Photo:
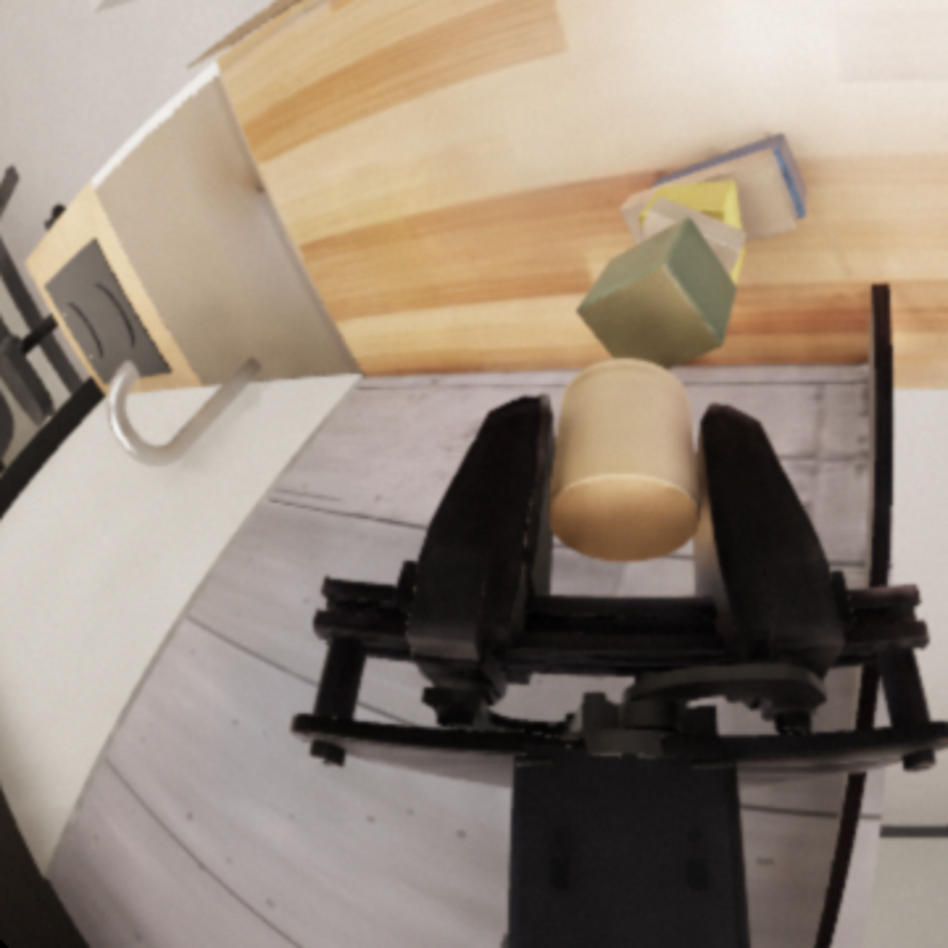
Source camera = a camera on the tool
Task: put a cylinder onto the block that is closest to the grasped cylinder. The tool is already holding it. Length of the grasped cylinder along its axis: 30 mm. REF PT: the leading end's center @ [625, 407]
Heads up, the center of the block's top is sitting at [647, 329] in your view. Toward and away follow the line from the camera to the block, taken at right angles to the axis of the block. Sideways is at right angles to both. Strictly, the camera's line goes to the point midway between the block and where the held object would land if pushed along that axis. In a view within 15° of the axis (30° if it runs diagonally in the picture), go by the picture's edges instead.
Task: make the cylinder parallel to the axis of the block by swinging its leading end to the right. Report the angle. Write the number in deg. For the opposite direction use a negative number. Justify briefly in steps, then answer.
Leading end at [625, 407]
30 mm back along its center line: [623, 522]
If it were straight, that would be at [580, 514]
The difference has a component of 42.9 px to the right
At about 5.49 px/mm, that's 42.9 / 5.49 = 7.8 mm
Its rear end leans asin(7.8 / 30) = 15° that way, so its leading end points to the left
Answer: 15
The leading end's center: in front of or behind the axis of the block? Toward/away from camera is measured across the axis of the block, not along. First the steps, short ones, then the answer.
Leading end at [625, 407], block at [647, 329]
Gap along the axis ≈ 30.8 mm
Pushed straight on, it lands at [659, 329]
Its miss has a component of 5.1 px toward the viewer
Scale that way ≈ 3.11 px/mm
Offset = 5.1 / 3.11 = 1.6 mm
Answer: In front
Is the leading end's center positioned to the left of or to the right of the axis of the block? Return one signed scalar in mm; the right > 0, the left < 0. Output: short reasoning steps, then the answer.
Leading end at [625, 407], block at [647, 329]
Gap along the axis ≈ 30.8 mm
Pushed straight on, it lands at [659, 329]
Its miss has a component of 11.4 px to the right
Scale that way ≈ 3.9 px/mm
Offset = 11.4 / 3.9 = 2.9 mm
Answer: 2.9
